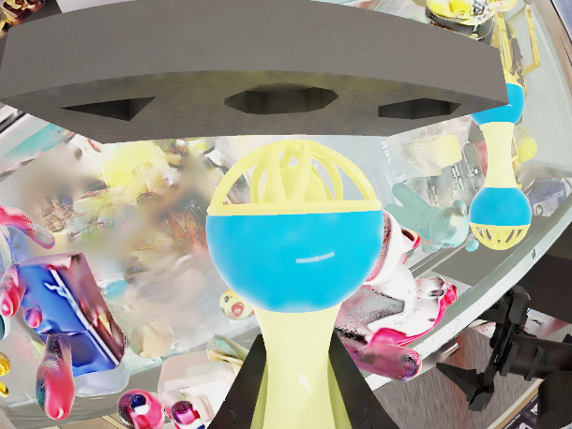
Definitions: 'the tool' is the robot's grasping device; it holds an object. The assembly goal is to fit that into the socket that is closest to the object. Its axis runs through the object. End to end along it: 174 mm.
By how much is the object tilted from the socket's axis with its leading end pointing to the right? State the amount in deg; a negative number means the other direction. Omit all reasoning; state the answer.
1
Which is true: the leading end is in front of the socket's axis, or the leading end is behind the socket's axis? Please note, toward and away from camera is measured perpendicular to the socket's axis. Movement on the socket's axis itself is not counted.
in front
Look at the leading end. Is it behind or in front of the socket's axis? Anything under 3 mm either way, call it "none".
in front
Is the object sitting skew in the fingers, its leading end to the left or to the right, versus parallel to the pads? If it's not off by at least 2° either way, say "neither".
neither
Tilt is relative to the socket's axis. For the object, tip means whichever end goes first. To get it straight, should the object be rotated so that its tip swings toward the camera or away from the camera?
Toward the camera
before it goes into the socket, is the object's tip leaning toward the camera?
no
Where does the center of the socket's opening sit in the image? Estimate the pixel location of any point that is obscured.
(281, 101)
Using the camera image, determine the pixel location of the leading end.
(291, 141)
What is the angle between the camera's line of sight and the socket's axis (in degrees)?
74°
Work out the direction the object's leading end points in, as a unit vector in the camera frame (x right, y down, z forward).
[-0.03, -1.00, 0.01]
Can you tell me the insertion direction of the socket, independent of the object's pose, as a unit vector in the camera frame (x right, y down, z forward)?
[-0.05, -1.00, -0.06]
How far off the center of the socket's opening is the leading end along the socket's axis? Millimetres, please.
22.0 mm
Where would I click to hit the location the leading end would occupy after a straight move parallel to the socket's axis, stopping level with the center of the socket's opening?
(288, 85)
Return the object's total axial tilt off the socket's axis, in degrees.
4°
